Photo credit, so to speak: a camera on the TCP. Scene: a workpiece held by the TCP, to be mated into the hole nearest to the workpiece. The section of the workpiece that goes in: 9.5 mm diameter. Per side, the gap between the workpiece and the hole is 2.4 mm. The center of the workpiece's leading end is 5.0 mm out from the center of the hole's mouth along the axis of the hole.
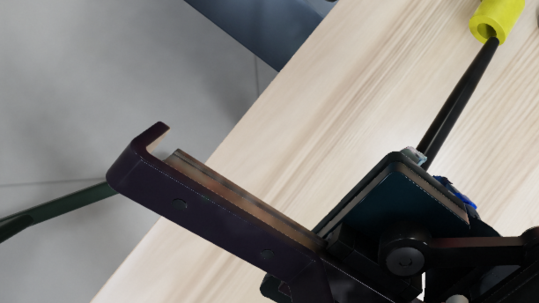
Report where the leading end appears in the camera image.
(494, 39)
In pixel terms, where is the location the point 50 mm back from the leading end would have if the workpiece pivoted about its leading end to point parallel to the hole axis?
(458, 99)
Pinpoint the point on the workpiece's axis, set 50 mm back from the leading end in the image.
(460, 95)
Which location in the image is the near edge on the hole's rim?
(490, 25)
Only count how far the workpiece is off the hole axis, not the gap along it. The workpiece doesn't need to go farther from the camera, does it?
Yes, it does.
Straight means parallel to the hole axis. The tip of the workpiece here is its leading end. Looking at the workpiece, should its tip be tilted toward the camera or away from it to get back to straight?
toward
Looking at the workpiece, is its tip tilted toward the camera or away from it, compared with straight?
away
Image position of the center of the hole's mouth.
(486, 31)
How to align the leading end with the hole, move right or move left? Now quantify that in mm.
Left, 7 mm
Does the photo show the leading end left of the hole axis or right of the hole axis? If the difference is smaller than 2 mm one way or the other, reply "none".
Right
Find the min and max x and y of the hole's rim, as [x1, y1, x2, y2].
[477, 23, 496, 39]
